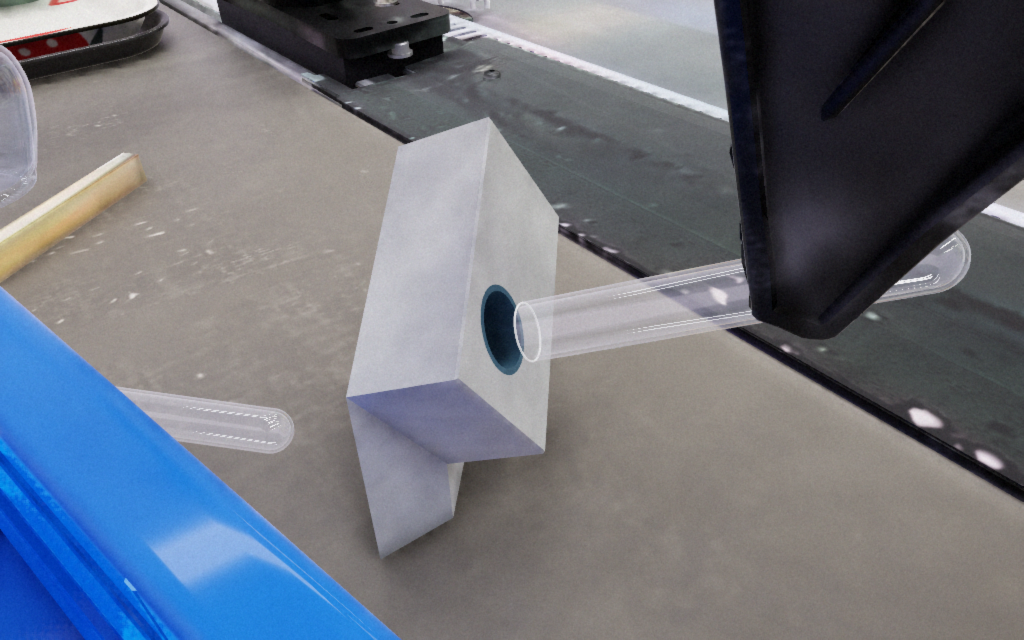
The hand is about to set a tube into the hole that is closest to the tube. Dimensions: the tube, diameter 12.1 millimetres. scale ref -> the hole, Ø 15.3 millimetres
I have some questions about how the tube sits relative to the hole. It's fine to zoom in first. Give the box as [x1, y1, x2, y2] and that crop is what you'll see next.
[450, 160, 760, 470]
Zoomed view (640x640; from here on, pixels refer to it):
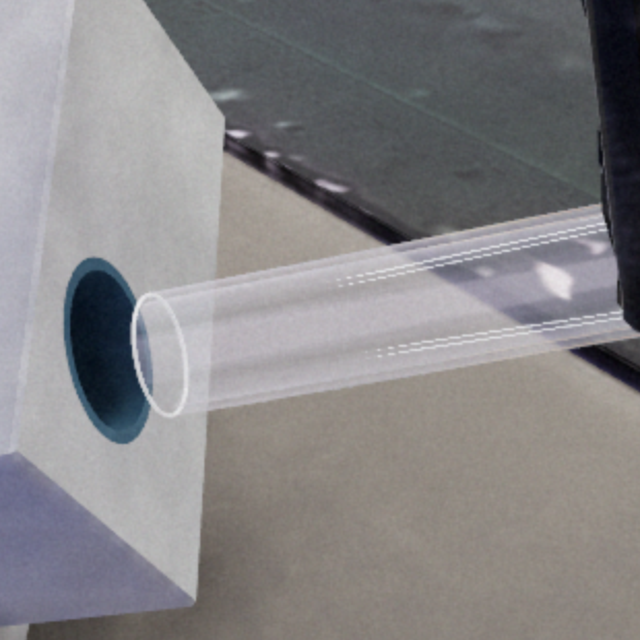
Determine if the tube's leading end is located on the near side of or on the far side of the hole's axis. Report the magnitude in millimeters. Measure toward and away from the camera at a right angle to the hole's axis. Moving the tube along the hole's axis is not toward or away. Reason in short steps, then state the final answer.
Leading end at (159,355), hole at (110,350)
Gap along the axis ≈ 2.8 mm
Pushed straight in, it lands at (133,360)
Its miss has a component of 20.7 px to the far side
Scale that way ≈ 4.58 px/mm
Offset = 20.7 / 4.58 = 4.5 mm
Answer: far side, 4.5 mm
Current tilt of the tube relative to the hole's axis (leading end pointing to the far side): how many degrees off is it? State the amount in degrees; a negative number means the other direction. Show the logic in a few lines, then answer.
If it were straight, the tube would be seen about 66° from end-on
It's seen about 67° from end-on
Its tail end leans 67 - 66 = 1° to the far side, so its leading end points to the near side
Answer: -1
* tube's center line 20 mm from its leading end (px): (359,318)
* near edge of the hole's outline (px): (73,356)
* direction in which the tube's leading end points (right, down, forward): [-0.89, 0.17, 0.41]
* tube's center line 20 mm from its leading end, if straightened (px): (358,318)
